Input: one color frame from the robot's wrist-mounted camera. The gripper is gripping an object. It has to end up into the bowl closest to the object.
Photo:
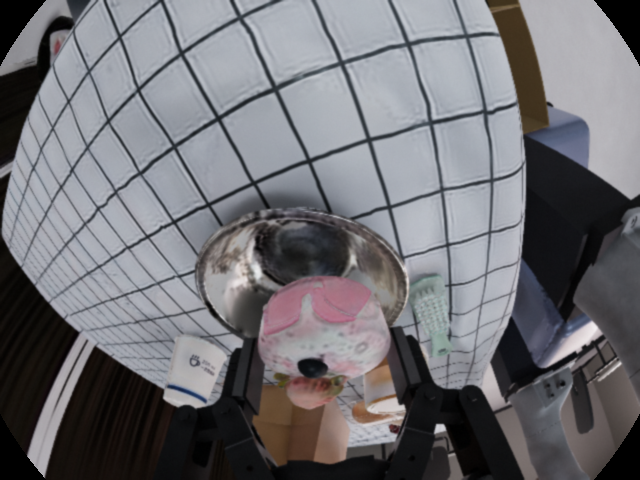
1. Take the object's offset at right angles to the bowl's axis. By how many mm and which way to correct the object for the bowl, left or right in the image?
15.3 mm left
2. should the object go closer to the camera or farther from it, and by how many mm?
farther from the camera, 2.7 mm
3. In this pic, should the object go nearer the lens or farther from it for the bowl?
Farther
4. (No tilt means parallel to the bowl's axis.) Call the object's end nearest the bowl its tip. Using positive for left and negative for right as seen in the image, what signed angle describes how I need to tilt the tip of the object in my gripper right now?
-4.5°
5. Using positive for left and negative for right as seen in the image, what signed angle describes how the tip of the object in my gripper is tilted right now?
4.5°
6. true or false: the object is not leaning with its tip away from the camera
true
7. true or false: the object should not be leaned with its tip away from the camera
false
